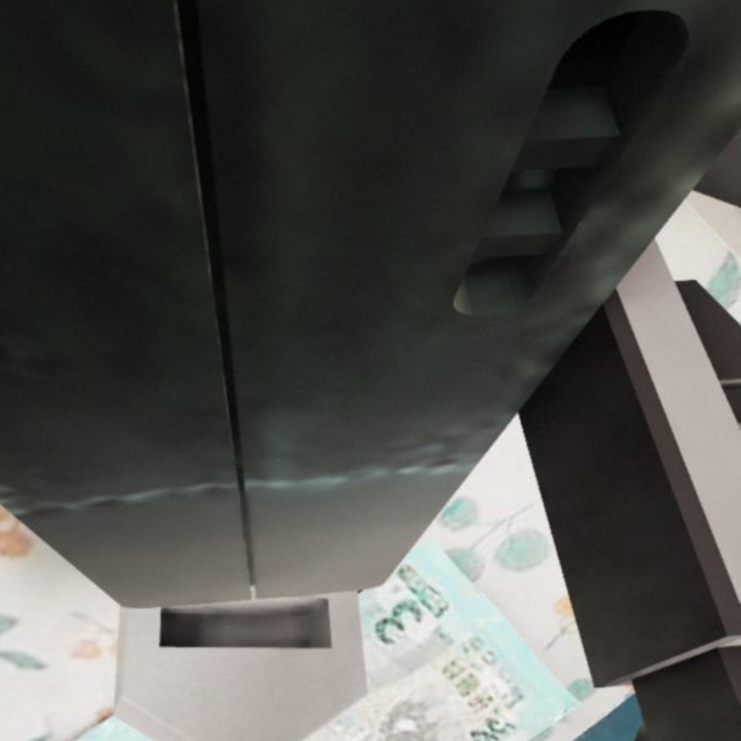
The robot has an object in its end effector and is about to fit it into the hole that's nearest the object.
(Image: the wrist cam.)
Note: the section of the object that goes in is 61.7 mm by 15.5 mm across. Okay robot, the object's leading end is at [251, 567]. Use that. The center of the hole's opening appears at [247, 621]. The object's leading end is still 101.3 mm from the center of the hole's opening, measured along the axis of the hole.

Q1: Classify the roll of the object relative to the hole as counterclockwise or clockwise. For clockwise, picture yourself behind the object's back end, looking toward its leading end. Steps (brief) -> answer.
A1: Across its leading end, its midline runs from [137, 576] to [364, 558]
Matched to the hole, that would run from [137, 570] to [365, 564]
So it's rolled about 3° counterclockwise
=> Counterclockwise

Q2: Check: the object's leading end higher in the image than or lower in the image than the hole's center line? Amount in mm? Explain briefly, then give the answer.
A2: Leading end at [251, 567], hole at [247, 621]
Gap along the axis ≈ 101.3 mm
Pushed straight in, it lands at [194, 650]
Its miss has a component of 32.0 px down in the image
Scale that way ≈ 2.78 px/mm
Offset = 32.0 / 2.78 = 11.5 mm
=> Lower, 11.5 mm

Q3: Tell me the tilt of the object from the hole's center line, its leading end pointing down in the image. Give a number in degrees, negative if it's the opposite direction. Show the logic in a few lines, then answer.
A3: Leading end at [251, 567]
50 mm back along its center line: [245, 511]
If it were straight, that would be at [306, 488]
The difference has a component of 25.8 px down in the image
At about 5.0 px/mm, that's 25.8 / 5.0 = 5.2 mm
Its back end leans asin(5.2 / 50) = 6° that way, so its leading end points up in the image
=> -6

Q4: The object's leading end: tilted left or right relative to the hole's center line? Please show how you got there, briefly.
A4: Leading end at [251, 567]
50 mm back along its center line: [245, 511]
If it were straight, that would be at [306, 488]
The difference has a component of 58.7 px left
At about 5.23 px/mm, that's 58.7 / 5.23 = 11.2 mm
Its back end leans asin(11.2 / 50) = 13° that way, so its leading end points right
=> Right

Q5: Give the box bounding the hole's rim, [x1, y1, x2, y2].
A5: [159, 594, 331, 648]

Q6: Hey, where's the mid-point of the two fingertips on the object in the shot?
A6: [225, 315]

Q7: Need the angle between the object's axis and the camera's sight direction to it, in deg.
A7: 12 deg

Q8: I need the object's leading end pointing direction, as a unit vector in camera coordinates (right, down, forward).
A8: [-0.01, 0.42, 0.91]

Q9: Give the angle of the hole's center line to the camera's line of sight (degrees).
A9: 17 deg

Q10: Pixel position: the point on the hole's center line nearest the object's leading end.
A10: [325, 529]
